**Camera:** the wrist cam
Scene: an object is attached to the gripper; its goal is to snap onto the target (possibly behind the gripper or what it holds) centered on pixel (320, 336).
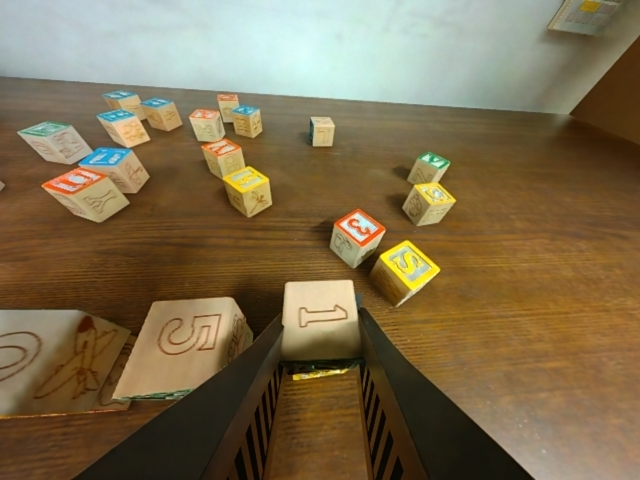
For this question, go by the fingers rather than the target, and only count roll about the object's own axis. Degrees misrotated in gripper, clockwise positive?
-2°
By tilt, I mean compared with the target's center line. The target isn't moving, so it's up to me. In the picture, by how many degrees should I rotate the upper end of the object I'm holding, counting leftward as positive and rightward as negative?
-6°
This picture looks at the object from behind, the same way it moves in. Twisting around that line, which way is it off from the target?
Clockwise.
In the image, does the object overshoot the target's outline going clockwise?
Yes.
